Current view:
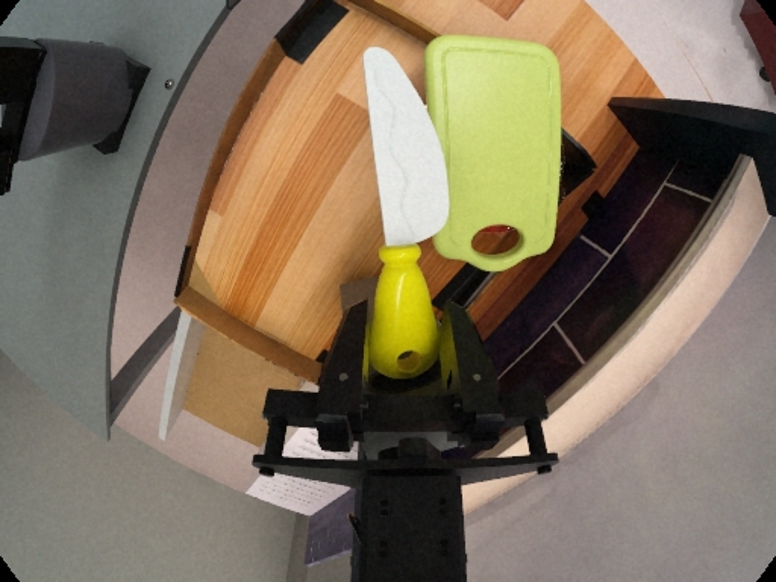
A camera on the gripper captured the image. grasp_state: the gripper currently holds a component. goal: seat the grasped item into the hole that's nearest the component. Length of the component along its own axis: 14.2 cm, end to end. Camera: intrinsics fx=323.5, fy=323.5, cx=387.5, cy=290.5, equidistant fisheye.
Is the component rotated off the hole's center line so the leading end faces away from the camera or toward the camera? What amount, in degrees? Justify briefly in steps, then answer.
If it were straight, the component would be seen about 47° from end-on
It's seen about 58° from end-on
Its rear end leans 58 - 47 = 11° away from the camera, so its leading end points toward the camera
So: toward, 11 deg

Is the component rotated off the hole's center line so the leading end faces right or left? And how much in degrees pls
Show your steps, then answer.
Leading end at (405, 376)
50 mm back along its center line: (402, 268)
If it were straight, that would be at (389, 278)
The difference has a component of 14.5 px right
At about 2.57 px/mm, that's 14.5 / 2.57 = 5.6 mm
Its rear end leans asin(5.6 / 50) = 6° that way, so its leading end points left
So: left, 6 deg
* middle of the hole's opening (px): (405, 376)
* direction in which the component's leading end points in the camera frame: [0.05, 0.96, 0.28]
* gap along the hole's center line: 1.6 mm
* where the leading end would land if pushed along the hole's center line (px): (406, 378)
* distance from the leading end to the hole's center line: 1.7 mm
